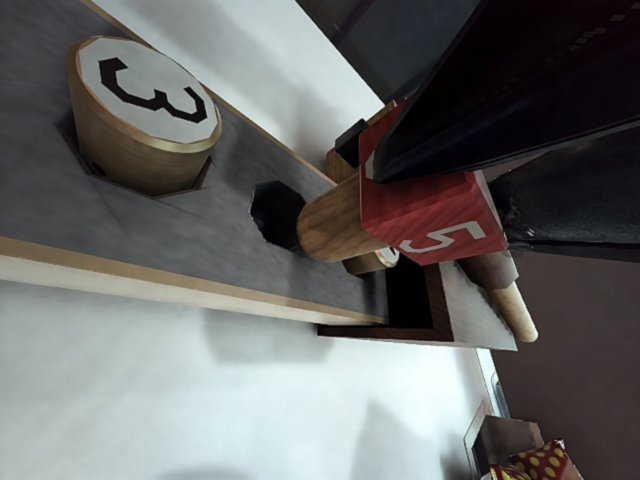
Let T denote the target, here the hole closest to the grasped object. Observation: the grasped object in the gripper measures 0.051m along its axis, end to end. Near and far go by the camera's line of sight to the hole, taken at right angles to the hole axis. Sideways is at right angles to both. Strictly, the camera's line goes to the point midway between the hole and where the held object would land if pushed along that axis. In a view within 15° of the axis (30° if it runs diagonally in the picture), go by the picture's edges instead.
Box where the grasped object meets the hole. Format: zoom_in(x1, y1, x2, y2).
zoom_in(170, 90, 530, 450)
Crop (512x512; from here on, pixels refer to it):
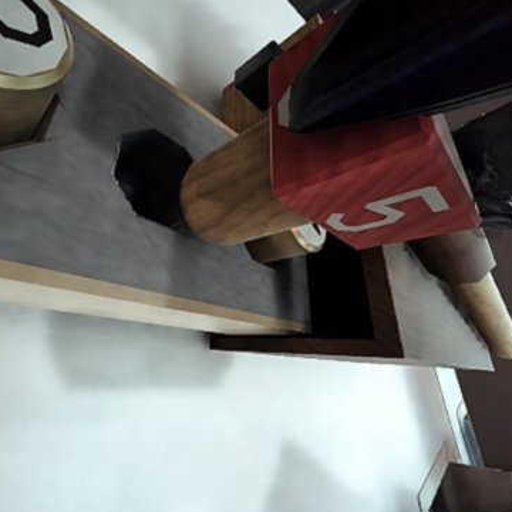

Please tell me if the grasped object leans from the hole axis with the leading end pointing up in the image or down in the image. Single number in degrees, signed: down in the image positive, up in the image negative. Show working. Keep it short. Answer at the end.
Leading end at (210, 204)
30 mm back along its center line: (311, 161)
If it were straight, that would be at (310, 159)
The difference has a component of 1.5 px down in the image
At about 4.93 px/mm, that's 1.5 / 4.93 = 0.3 mm
Its tail end leans asin(0.3 / 30) = 1° that way, so its leading end points up in the image
Answer: -1

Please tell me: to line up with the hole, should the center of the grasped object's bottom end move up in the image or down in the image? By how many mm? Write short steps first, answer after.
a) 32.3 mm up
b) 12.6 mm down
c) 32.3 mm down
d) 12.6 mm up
Leading end at (210, 204), hole at (164, 176)
Gap along the axis ≈ 7.4 mm
Pushed straight in, it lands at (192, 212)
Its miss has a component of 44.9 px down in the image
Scale that way ≈ 3.57 px/mm
Offset = 44.9 / 3.57 = 12.6 mm
Answer: d

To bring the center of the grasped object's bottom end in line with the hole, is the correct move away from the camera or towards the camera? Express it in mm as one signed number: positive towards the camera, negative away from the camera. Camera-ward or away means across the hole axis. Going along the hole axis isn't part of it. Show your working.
Leading end at (210, 204), hole at (164, 176)
Gap along the axis ≈ 7.4 mm
Pushed straight in, it lands at (192, 212)
Its miss has a component of 7.2 px away from the camera
Scale that way ≈ 2.59 px/mm
Offset = 7.2 / 2.59 = 2.8 mm
Answer: 2.8
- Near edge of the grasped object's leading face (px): (184, 221)
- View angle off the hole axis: 43 degrees
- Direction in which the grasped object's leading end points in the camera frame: [-0.69, 0.27, 0.67]
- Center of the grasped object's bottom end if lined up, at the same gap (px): (181, 166)
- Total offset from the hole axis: 12.9 mm
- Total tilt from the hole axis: 1 degree
